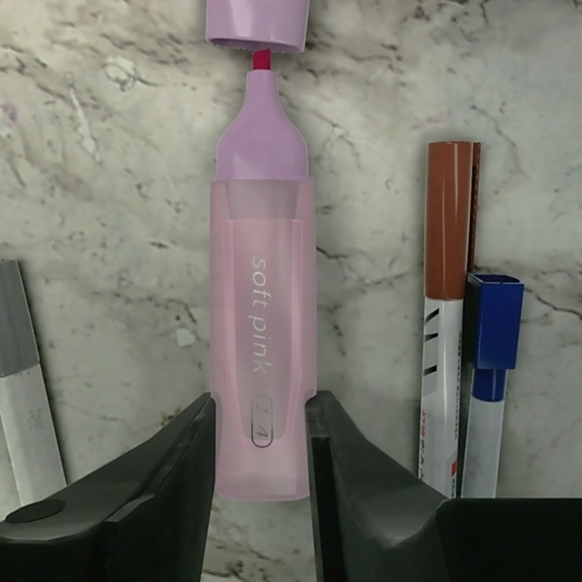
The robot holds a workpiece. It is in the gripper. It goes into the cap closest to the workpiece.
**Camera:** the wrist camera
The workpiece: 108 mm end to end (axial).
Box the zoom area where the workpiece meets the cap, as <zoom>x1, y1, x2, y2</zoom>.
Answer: <zoom>160, 10, 340, 190</zoom>
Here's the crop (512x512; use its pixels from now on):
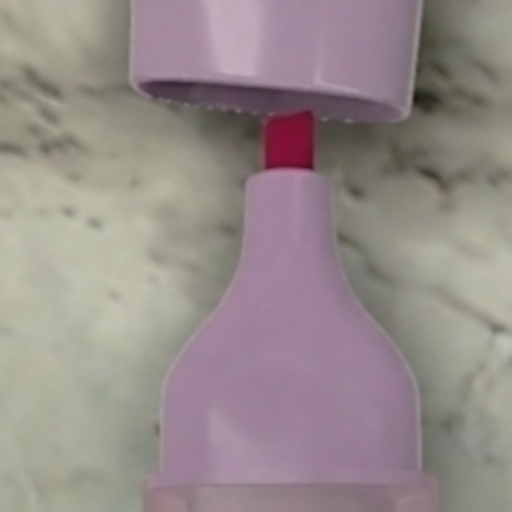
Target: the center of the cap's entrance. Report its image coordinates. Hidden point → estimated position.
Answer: (271, 101)
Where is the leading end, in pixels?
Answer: (289, 109)
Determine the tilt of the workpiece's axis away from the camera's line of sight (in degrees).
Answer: 72°
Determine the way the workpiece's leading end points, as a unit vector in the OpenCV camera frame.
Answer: [0.00, -1.00, -0.09]
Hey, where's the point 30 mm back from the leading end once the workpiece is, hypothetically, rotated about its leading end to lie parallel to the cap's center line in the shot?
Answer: (263, 476)
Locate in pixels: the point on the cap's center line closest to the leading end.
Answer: (270, 114)
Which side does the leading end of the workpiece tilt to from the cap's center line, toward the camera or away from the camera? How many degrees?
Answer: Away, 10°
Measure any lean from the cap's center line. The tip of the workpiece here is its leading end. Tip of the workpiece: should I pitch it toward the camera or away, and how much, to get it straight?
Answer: Toward, 10°
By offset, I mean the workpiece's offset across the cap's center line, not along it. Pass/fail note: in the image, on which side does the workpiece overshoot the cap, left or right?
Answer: Right
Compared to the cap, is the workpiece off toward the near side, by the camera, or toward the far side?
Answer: Toward the near side, 4.0 mm.
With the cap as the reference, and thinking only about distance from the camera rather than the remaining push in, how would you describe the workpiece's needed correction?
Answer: Further from the camera
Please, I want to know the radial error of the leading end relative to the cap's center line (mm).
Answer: 4.3 mm
